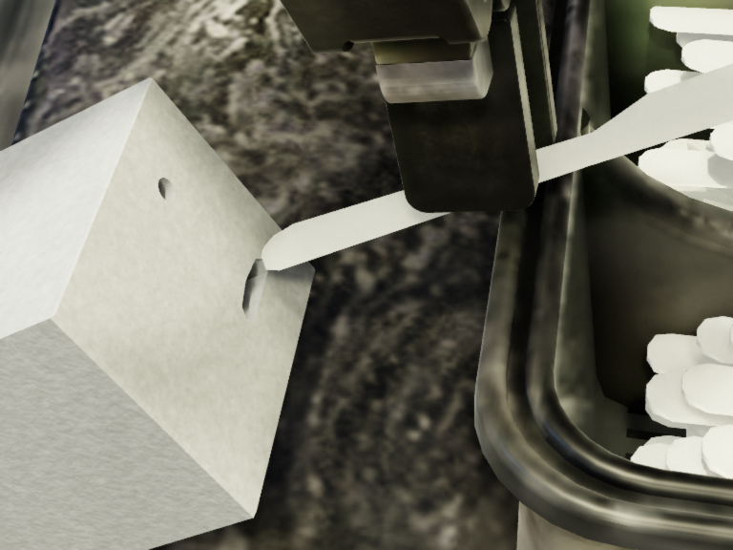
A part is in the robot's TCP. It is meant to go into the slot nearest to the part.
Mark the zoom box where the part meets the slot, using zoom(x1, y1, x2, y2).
zoom(190, 140, 420, 370)
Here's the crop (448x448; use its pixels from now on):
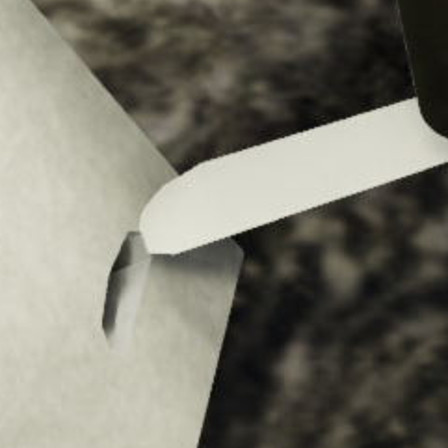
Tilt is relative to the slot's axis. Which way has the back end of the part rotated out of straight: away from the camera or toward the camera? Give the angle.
Away from the camera, 2°
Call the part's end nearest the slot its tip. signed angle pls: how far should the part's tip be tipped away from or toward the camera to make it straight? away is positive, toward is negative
+2°
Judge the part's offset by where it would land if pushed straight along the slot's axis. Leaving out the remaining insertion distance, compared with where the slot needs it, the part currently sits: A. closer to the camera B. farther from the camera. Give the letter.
B
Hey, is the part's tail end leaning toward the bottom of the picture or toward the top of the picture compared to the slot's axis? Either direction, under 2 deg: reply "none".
down
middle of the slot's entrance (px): (124, 287)
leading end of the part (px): (144, 222)
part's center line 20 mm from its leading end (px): (317, 163)
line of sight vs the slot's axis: 58 deg
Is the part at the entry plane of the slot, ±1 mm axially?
yes
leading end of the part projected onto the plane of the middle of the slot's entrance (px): (140, 223)
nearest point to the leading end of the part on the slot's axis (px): (128, 285)
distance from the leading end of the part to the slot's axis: 8.8 mm
